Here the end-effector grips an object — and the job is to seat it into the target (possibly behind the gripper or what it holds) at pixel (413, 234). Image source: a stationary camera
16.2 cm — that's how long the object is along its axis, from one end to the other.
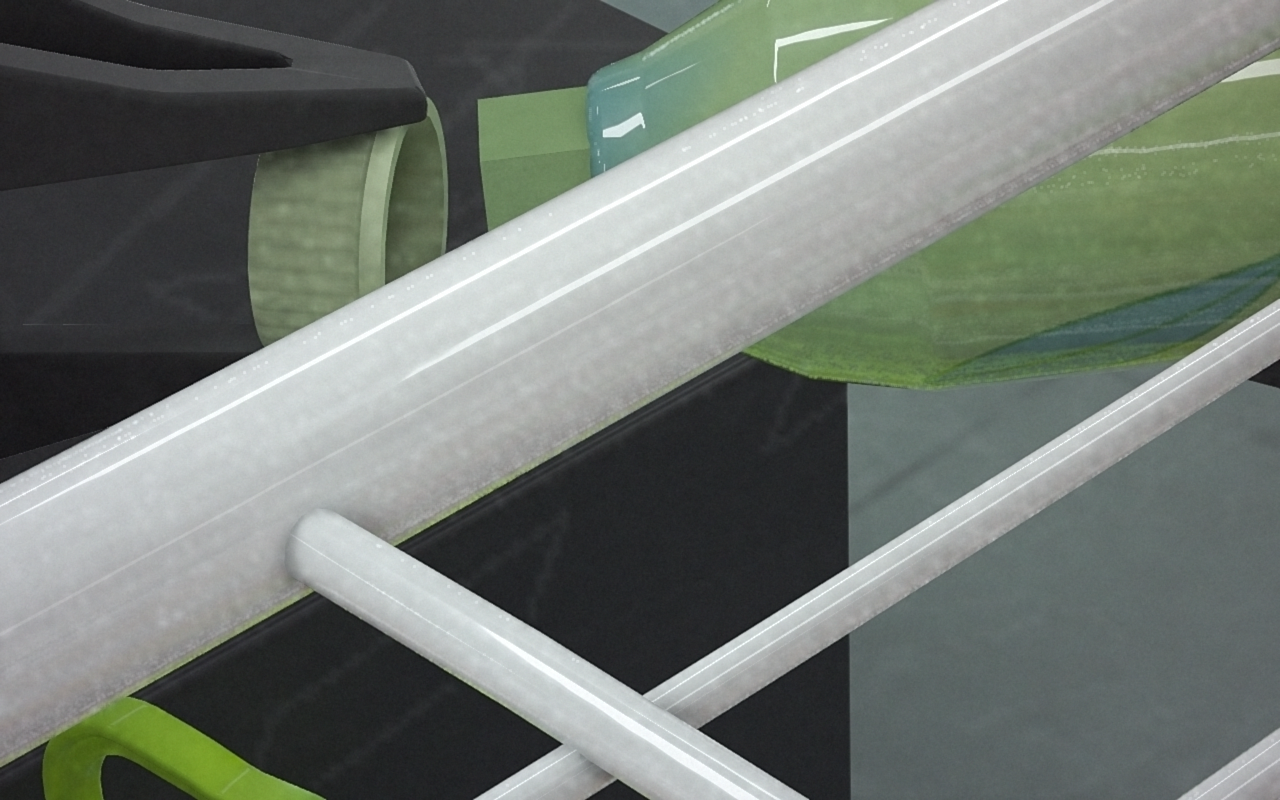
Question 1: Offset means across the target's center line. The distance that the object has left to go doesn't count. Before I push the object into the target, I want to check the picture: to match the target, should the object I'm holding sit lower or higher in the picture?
lower

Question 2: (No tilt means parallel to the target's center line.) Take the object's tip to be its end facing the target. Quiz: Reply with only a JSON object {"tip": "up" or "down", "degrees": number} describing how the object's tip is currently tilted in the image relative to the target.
{"tip": "down", "degrees": 11}

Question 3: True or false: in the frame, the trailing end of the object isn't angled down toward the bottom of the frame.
True

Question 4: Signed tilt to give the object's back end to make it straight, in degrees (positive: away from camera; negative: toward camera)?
-7°

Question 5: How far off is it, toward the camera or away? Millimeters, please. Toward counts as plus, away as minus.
+2 mm

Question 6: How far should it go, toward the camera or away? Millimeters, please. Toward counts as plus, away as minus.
-2 mm
